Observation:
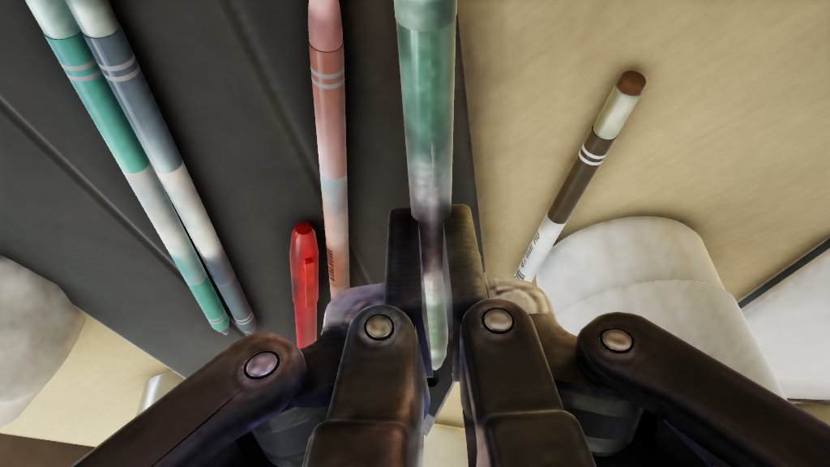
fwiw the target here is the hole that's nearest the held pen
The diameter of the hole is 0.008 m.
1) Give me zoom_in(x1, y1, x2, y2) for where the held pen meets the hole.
zoom_in(380, 330, 480, 430)
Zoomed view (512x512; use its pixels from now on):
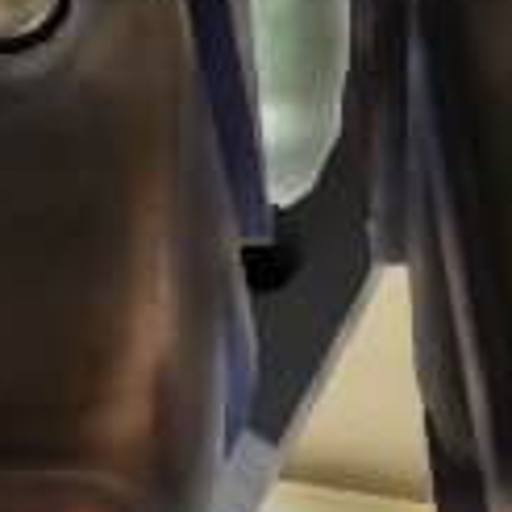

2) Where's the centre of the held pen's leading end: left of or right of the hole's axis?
Right

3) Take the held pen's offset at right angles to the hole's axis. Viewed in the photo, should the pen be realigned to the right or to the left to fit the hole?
Left

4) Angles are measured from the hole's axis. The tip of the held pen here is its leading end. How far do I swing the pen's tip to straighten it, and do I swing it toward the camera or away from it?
3°, toward the camera

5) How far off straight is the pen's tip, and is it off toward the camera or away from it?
3°, away from the camera

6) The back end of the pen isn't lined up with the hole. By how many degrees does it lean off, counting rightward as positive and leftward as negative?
-7°

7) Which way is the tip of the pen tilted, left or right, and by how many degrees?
Right, 7 degrees

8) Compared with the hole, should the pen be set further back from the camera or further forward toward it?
Further back

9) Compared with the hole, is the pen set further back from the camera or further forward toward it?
Further forward
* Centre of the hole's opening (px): (256, 244)
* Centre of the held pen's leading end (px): (283, 197)
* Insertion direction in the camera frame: [-0.08, 0.59, 0.80]
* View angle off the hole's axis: 21°
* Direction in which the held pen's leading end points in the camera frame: [0.04, 0.59, 0.81]
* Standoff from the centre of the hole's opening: 1.7 cm
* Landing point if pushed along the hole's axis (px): (259, 276)
